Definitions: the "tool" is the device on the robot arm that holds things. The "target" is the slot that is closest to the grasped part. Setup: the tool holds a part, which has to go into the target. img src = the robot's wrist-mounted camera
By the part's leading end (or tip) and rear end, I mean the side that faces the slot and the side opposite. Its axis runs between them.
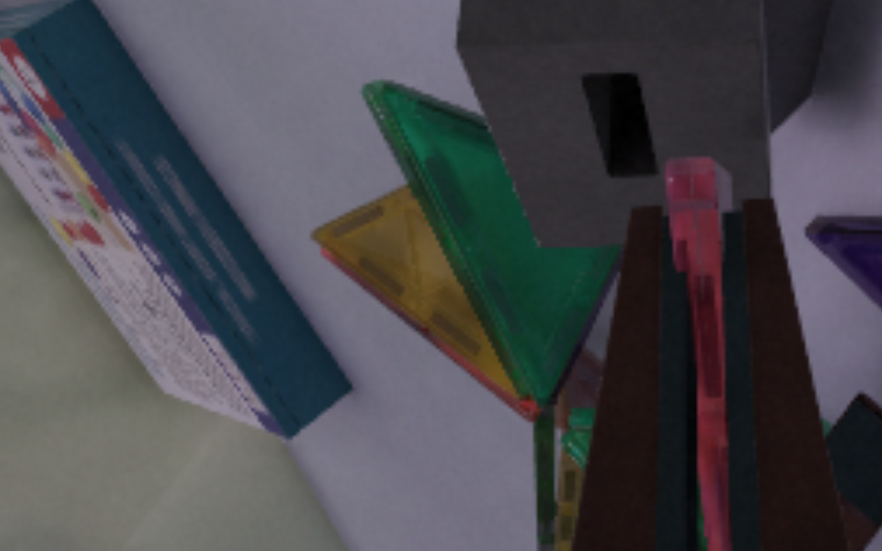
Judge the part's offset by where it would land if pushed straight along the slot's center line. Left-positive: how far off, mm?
-16 mm
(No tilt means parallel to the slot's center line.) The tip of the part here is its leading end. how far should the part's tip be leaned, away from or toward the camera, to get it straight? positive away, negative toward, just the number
-23°
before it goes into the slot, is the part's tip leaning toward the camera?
no
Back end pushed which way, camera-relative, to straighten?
Away from the camera.
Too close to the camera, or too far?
Too close.
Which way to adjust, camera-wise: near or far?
Far.
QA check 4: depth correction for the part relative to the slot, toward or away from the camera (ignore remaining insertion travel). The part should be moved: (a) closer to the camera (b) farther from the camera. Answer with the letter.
b
